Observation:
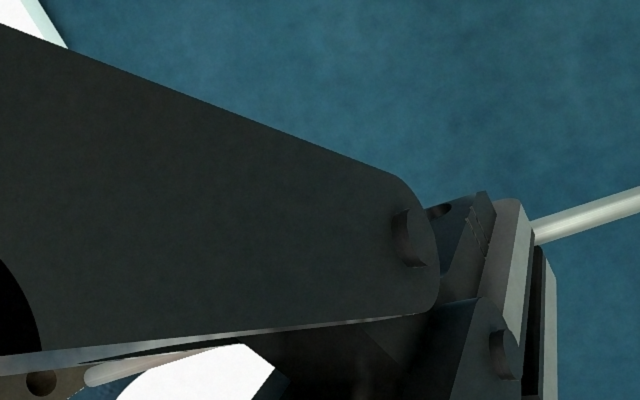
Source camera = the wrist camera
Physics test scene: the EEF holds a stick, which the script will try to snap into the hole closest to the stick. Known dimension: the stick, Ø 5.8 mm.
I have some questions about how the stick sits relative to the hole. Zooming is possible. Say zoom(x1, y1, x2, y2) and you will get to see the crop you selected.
zoom(0, 230, 170, 400)
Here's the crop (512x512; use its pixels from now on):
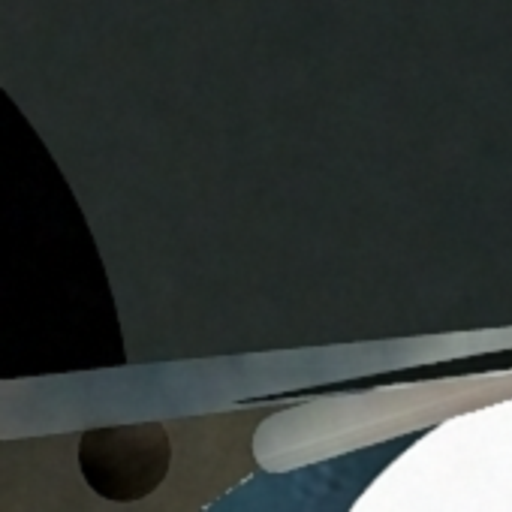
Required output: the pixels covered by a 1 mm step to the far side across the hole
9.6
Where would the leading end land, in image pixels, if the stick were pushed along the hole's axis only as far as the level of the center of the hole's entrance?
(183, 491)
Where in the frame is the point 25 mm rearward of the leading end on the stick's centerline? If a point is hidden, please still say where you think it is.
(439, 390)
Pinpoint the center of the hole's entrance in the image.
(125, 453)
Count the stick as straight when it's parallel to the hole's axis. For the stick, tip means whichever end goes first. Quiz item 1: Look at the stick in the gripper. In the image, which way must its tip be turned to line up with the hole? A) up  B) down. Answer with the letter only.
B
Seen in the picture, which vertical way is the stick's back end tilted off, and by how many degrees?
Down, 6°
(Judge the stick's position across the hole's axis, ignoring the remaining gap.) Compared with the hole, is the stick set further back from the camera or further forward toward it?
Further back
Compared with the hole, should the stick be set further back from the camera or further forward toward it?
Further forward
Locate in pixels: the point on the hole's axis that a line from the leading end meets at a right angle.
(217, 403)
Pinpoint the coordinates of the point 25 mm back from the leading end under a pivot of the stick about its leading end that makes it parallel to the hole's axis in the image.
(450, 354)
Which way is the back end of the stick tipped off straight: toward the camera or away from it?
The back end is tipped toward the camera.
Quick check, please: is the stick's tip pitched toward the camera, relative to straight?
No
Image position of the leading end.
(274, 444)
